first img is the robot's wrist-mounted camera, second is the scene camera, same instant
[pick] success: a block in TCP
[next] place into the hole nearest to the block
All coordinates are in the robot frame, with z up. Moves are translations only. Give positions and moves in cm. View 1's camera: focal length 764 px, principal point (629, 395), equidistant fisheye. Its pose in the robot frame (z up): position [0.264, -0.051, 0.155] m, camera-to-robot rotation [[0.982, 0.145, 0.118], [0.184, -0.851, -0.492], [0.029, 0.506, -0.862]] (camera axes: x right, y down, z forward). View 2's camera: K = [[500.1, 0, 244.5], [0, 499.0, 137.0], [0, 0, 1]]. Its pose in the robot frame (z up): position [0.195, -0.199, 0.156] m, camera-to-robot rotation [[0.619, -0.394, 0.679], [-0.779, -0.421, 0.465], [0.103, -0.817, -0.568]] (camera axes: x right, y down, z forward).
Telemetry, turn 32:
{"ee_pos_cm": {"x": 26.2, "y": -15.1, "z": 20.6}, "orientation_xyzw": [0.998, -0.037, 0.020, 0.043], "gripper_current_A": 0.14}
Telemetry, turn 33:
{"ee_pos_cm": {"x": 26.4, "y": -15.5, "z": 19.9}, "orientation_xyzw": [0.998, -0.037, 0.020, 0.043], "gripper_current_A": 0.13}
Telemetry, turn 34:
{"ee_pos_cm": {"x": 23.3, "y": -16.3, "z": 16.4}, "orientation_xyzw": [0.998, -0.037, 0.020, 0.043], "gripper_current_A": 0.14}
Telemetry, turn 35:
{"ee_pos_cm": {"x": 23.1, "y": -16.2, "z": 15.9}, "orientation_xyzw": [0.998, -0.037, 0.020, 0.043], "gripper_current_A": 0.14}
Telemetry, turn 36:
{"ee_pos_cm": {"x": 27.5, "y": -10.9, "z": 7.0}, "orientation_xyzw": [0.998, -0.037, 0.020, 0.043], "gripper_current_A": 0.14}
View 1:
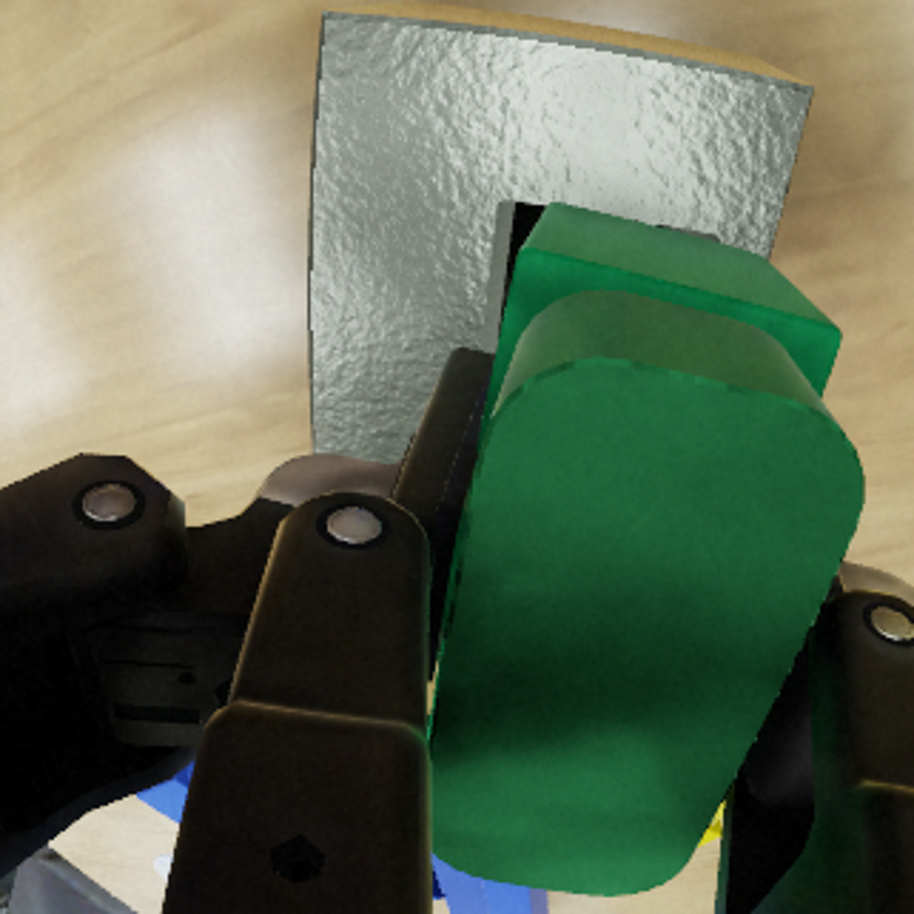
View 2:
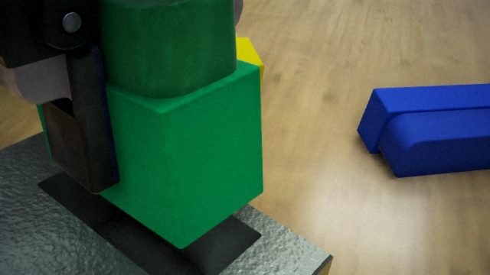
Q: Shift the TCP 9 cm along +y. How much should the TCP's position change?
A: {"x": 0.0, "y": 9.0, "z": 0.0}
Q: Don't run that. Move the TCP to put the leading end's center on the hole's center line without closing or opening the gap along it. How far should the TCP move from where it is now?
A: {"x": -0.4, "y": -0.2, "z": 0.0}
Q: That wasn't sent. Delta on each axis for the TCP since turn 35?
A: {"x": 4.4, "y": 5.3, "z": -8.9}
